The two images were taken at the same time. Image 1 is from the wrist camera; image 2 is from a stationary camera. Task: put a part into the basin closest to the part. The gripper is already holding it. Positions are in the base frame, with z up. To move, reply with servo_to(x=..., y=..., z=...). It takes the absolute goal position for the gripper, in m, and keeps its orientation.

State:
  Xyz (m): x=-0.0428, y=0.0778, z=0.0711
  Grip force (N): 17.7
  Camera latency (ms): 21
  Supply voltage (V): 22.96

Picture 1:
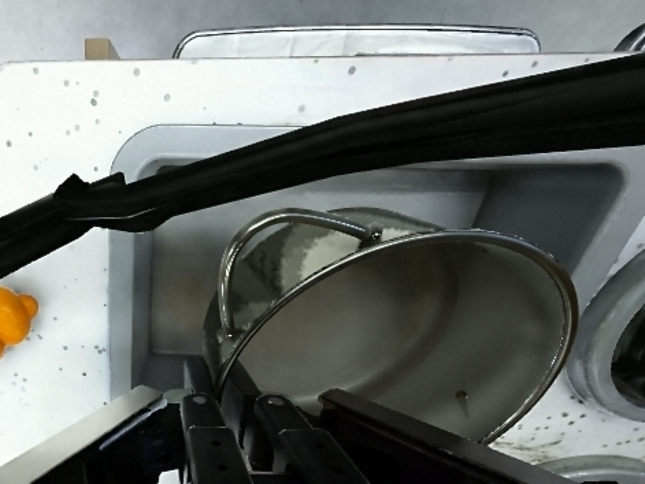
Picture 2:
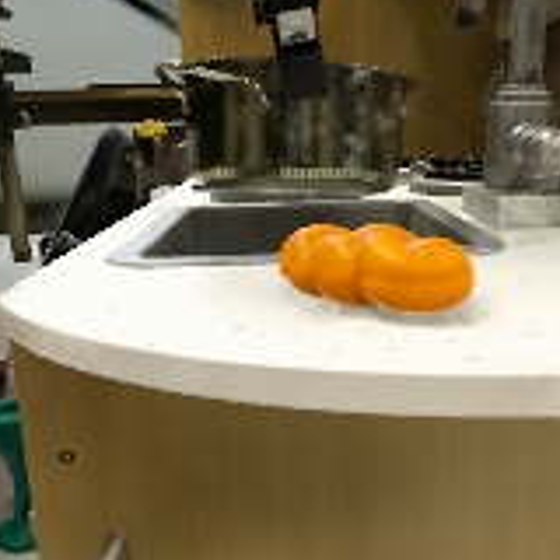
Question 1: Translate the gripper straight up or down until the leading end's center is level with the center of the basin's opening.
servo_to(x=-0.0428, y=0.0778, z=0.0517)
